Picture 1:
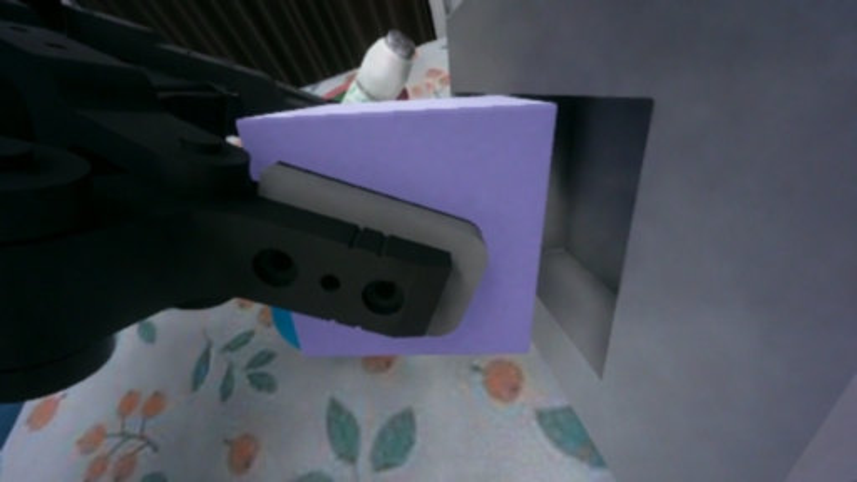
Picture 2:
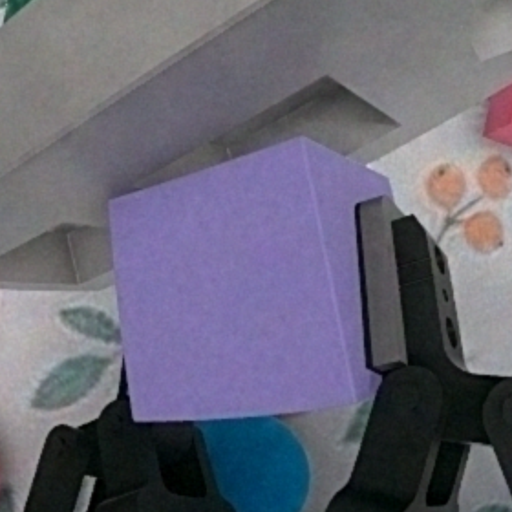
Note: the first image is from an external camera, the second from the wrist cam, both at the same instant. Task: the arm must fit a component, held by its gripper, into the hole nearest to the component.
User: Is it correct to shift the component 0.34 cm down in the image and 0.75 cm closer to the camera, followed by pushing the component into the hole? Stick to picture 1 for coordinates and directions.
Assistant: Not yet. Tilt the component's rear end 6.5 degrees down in the image and 7.3 degrees closer to the camera, pivoting on its leading end. Then make that move, and slide it straight in.
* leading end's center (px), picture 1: (512, 206)
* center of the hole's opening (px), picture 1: (548, 214)
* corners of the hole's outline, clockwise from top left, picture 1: (509, 93), (655, 97), (601, 381), (508, 258)
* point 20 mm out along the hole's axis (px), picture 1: (464, 227)
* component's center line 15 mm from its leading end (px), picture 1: (453, 208)
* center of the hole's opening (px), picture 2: (278, 155)
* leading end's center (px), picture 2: (257, 190)
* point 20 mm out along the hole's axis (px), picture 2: (307, 232)
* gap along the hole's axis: 0.55 cm
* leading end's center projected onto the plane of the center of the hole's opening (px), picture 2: (249, 170)
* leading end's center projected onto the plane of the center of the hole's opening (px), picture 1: (533, 203)
